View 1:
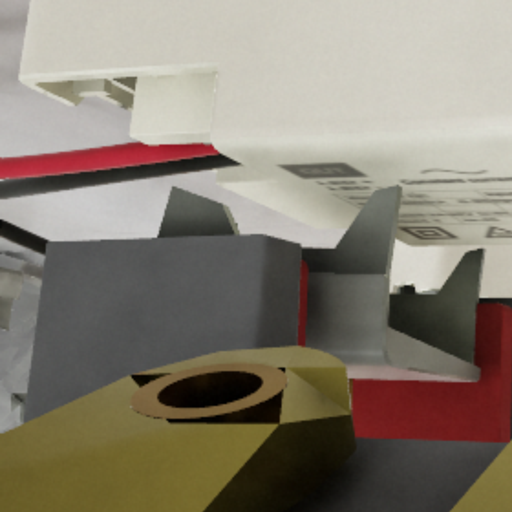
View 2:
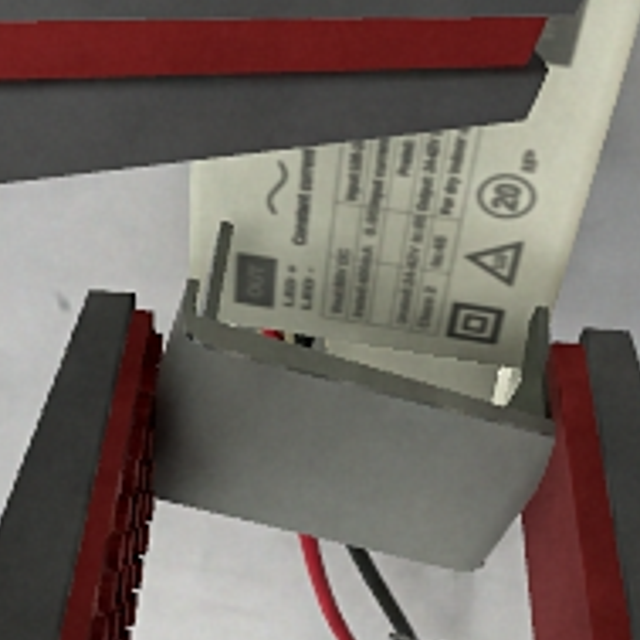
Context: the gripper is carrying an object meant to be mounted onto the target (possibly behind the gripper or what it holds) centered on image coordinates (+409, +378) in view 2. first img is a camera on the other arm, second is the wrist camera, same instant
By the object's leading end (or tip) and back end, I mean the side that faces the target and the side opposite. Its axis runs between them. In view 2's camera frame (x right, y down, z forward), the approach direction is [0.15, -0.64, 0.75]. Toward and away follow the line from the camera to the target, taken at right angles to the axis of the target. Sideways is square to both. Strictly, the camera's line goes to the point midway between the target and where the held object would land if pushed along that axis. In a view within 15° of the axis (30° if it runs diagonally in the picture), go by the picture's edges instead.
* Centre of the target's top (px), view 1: [313, 207]
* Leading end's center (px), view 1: [352, 219]
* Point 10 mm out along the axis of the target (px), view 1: [305, 288]
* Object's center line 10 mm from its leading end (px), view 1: [346, 308]
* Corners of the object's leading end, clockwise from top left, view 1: [170, 179], [398, 184], [485, 249], [318, 245]
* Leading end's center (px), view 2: [355, 333]
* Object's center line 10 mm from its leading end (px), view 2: [351, 405]
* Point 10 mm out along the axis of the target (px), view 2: [402, 447]
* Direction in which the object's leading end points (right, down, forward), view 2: [0.08, -0.65, 0.76]
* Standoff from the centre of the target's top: 4 mm
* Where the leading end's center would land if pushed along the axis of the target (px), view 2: [358, 309]
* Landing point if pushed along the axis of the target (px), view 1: [355, 188]
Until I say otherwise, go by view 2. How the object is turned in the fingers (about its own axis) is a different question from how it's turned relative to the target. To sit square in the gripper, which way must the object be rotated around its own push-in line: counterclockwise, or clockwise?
It must be rotated counterclockwise, by 13 degrees.
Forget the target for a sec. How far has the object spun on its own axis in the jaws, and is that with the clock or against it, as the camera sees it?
13 degrees with the clock
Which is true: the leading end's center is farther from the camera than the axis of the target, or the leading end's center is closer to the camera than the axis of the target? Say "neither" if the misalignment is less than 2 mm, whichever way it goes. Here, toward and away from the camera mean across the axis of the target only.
Closer
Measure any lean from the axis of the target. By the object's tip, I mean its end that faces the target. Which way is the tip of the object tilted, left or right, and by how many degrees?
Left, 4 degrees
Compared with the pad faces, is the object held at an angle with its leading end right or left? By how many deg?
1 deg right
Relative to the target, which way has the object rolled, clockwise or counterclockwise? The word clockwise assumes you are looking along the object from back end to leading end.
Clockwise
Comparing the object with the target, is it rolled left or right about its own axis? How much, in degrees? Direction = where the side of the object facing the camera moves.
12 deg right
